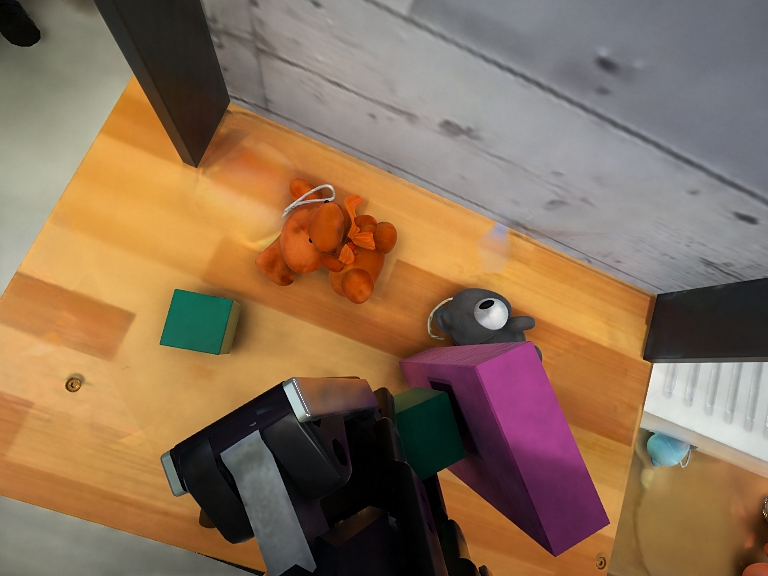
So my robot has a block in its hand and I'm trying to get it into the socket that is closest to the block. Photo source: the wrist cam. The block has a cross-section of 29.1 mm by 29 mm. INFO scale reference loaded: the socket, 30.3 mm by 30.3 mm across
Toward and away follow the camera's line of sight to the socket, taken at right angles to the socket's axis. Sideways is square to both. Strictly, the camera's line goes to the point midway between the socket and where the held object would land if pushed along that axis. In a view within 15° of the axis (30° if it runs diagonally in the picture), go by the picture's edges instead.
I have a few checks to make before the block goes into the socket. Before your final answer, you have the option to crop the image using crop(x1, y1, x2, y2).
crop(390, 340, 530, 480)
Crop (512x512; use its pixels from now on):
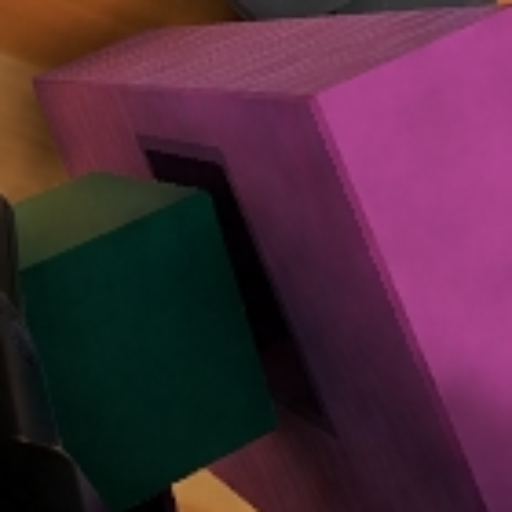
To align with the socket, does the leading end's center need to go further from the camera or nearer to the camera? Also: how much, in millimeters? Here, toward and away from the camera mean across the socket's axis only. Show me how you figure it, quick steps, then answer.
Leading end at [182, 288], socket at [226, 271]
Gap along the axis ≈ 4.7 mm
Pushed straight in, it lands at [214, 273]
Its miss has a component of 10.8 px further from the camera
Scale that way ≈ 2.07 px/mm
Offset = 10.8 / 2.07 = 5.2 mm
Answer: Nearer, 5.2 mm
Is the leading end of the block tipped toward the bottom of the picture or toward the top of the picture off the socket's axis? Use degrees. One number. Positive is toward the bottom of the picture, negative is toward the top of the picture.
0
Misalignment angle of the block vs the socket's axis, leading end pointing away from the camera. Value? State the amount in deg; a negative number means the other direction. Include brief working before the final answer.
If it were straight, the block would be seen about 77° from end-on
It's seen about 65° from end-on
Its tail end leans 77 - 65 = 12° nearer to the camera, so its leading end points further from the camera
Answer: +12
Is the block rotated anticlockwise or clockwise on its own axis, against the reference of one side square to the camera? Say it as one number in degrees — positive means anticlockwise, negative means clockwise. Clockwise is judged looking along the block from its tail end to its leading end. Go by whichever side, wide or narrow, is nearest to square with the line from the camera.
-20
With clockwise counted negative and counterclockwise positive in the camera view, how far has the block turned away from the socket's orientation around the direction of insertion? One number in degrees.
-5°
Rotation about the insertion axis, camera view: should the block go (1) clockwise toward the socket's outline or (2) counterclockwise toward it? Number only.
2
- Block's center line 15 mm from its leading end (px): [81, 335]
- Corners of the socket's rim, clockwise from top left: [143, 148], [221, 163], [324, 418], [229, 363]
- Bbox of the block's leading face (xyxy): [96, 168, 282, 428]
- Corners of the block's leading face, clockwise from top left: [96, 168], [210, 188], [282, 428], [157, 375]
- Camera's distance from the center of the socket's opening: 18.9 cm
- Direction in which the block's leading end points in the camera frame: [0.88, -0.25, 0.41]
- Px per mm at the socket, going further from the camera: 2.1
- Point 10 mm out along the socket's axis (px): [154, 305]
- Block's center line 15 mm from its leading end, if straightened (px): [76, 339]
